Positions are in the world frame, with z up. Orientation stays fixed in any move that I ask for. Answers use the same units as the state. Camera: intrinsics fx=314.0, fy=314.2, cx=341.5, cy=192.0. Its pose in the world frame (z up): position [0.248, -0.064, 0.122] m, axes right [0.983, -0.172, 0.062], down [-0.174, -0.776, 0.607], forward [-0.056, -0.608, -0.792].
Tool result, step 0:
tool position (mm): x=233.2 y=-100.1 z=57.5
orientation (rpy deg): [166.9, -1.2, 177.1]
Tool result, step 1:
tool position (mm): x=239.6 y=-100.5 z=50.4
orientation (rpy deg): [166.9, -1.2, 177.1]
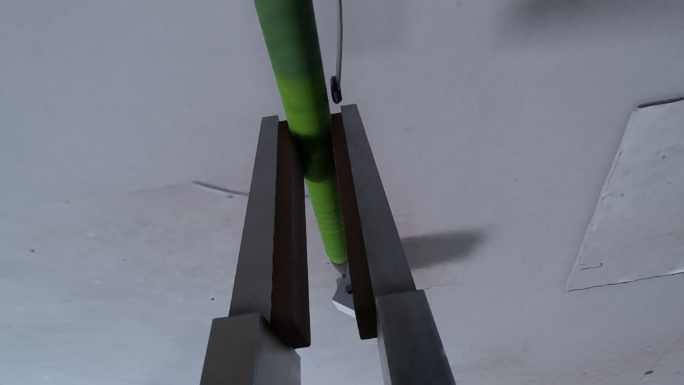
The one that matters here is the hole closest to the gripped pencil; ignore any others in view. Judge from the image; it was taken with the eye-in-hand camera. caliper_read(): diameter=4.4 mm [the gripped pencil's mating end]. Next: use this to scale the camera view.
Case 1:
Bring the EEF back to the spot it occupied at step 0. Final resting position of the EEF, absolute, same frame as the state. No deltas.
x=233.2 y=-100.1 z=57.5

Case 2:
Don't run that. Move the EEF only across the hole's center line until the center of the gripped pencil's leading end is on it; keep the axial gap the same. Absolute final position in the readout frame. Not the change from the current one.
x=239.2 y=-99.7 z=48.1

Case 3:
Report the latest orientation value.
[166.9, -1.2, 177.1]

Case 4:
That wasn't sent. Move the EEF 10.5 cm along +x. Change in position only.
x=105.0 y=0.0 z=0.0
